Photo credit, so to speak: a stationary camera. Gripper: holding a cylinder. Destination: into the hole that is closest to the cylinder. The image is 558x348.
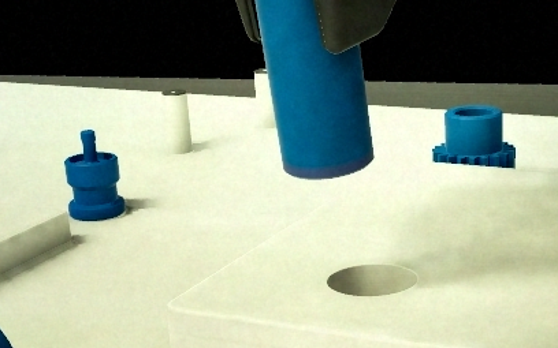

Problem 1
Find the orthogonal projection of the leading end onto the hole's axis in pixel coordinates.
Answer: [366, 152]

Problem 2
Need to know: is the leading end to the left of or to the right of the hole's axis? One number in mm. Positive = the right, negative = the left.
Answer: -6.8

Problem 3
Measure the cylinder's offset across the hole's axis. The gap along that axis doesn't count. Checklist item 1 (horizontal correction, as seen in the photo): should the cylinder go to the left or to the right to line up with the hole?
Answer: Right

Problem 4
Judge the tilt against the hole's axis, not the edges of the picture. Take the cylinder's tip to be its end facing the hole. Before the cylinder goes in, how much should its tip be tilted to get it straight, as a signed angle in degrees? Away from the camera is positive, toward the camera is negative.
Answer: -4°

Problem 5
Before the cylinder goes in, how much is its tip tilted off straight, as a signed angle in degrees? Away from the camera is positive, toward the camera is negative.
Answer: +4°

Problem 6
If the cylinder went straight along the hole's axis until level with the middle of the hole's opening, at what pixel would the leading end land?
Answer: [336, 293]

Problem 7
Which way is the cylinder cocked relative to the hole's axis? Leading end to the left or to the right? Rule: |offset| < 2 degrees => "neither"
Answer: right

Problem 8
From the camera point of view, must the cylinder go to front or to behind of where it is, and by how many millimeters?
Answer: To behind, 6.6 mm

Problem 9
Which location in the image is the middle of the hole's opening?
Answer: [372, 279]

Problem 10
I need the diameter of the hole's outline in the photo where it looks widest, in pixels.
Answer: 90

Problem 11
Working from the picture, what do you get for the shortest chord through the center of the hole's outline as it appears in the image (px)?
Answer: 32

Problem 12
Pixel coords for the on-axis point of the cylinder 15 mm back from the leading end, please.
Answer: [316, 80]

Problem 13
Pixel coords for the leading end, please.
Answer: [329, 164]

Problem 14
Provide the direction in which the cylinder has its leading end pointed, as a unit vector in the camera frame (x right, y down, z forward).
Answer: [0.11, 0.90, 0.42]
